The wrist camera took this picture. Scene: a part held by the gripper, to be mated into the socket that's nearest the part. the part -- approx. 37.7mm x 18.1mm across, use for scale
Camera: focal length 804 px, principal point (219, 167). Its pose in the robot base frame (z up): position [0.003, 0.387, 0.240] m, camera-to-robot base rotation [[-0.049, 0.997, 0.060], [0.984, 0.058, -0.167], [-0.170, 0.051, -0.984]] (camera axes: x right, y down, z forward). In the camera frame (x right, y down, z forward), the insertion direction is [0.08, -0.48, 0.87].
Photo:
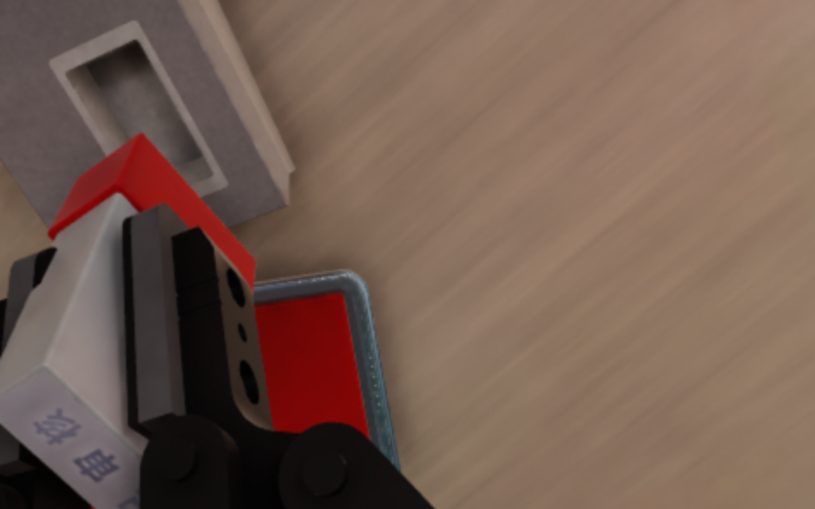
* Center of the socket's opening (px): (141, 125)
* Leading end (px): (168, 220)
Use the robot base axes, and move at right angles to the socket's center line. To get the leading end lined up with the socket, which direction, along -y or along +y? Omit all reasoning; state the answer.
-y
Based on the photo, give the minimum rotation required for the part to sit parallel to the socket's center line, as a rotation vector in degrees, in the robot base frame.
[-1, 2, 0]
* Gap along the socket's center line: 34 mm
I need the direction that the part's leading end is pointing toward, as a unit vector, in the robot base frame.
[-0.40, -0.08, -0.91]
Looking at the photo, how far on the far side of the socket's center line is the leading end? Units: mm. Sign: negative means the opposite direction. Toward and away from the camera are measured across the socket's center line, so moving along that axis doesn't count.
2
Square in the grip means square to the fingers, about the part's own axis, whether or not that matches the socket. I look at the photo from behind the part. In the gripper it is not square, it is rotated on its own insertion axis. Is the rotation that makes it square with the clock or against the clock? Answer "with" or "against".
with
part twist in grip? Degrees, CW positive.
-12°
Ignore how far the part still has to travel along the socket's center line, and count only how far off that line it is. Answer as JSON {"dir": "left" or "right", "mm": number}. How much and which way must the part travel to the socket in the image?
{"dir": "left", "mm": 12}
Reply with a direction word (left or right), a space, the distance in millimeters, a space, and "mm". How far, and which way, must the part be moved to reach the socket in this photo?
left 12 mm
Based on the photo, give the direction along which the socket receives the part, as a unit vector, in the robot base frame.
[-0.43, -0.10, -0.90]
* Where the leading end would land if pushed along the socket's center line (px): (186, 145)
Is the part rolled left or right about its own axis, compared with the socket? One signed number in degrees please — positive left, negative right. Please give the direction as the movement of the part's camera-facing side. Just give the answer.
12
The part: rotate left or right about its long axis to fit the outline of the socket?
Right
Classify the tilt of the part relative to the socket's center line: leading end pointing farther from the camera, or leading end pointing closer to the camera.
Farther
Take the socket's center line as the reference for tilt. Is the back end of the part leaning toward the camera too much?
Yes
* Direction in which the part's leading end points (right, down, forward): [0.10, -0.45, 0.89]
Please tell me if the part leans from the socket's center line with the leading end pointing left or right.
Right
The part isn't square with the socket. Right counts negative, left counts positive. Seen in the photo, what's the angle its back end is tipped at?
2°
